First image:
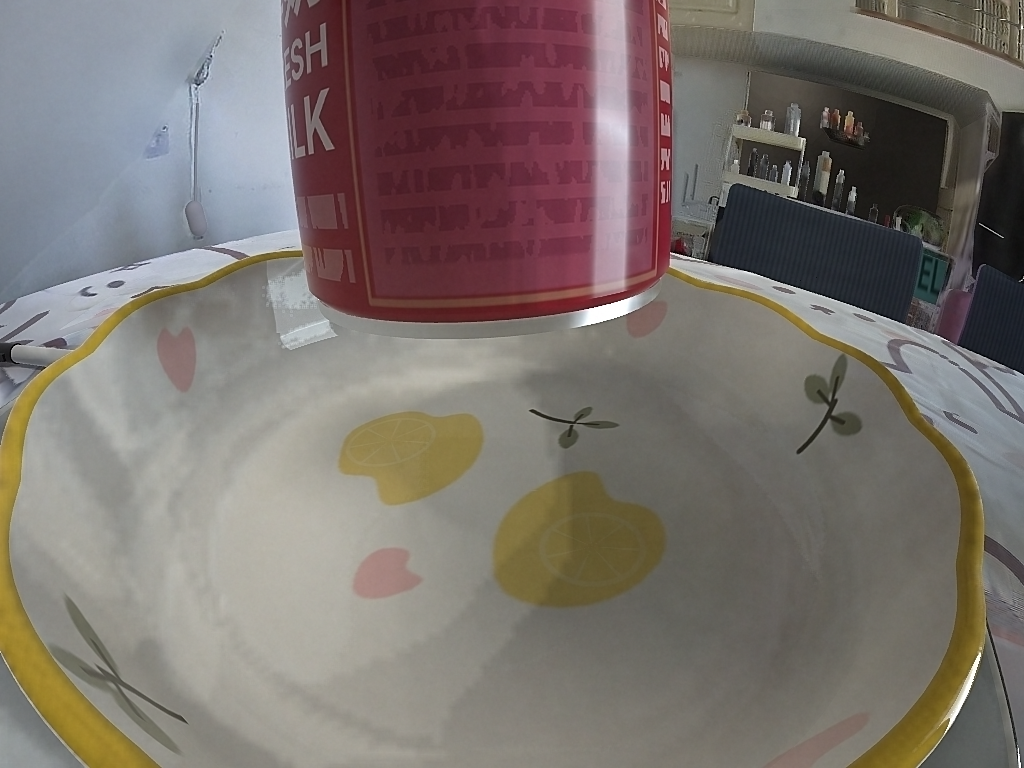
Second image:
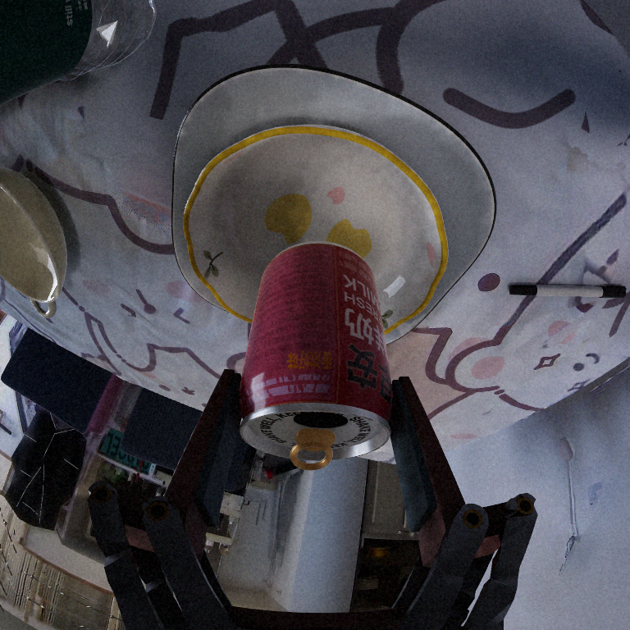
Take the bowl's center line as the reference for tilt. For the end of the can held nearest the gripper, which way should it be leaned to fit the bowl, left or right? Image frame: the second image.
left
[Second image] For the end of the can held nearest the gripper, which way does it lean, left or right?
right
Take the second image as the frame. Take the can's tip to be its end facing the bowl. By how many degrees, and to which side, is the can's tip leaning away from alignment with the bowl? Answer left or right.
7 degrees, left
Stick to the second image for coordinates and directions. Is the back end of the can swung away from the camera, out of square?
No
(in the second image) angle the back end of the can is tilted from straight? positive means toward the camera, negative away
+3°
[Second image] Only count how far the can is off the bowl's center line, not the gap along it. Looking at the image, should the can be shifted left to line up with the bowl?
Yes
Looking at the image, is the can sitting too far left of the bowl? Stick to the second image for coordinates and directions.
No
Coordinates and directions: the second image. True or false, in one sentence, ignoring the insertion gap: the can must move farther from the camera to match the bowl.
False, it must not move farther from the camera.
